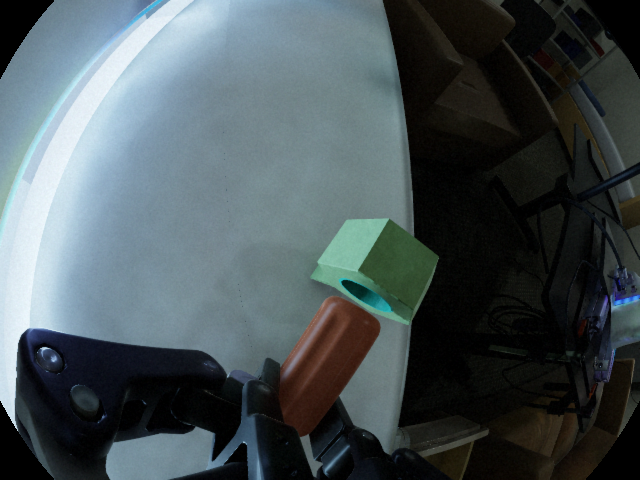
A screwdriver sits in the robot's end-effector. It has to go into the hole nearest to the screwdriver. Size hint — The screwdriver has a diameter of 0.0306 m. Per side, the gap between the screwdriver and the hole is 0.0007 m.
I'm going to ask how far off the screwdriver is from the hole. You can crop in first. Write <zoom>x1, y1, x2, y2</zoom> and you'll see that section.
<zoom>280, 190, 560, 470</zoom>
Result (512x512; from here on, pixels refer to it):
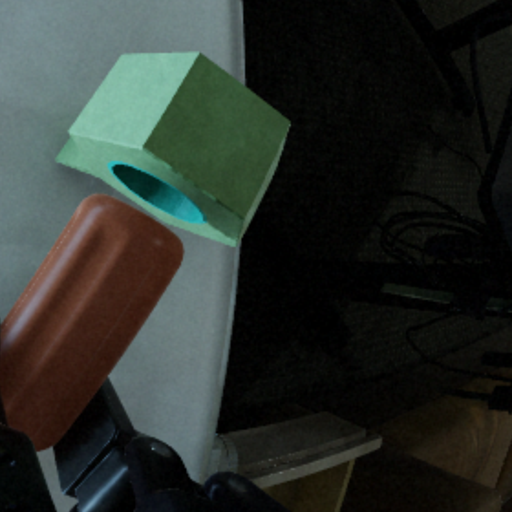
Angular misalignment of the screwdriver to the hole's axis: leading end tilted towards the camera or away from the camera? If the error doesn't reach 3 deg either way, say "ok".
towards
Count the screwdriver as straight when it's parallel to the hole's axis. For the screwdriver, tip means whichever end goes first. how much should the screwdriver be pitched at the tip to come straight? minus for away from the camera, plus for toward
-4°
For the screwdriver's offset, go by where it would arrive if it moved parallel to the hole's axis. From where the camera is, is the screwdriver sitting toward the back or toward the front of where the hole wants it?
front
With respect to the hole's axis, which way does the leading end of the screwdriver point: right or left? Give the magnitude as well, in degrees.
left, 1 deg
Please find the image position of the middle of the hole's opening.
[156, 194]
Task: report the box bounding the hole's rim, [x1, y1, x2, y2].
[111, 163, 202, 221]
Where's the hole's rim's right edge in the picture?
[200, 220]
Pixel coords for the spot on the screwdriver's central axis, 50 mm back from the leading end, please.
[36, 375]
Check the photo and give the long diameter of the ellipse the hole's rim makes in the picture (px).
104 px
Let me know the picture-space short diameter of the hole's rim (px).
25 px
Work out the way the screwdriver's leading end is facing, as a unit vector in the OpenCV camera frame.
[0.54, -0.80, 0.25]
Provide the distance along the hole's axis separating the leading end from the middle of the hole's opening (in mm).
12 mm
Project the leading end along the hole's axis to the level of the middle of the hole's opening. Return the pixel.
[163, 179]
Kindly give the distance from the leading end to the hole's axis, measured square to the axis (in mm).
18 mm
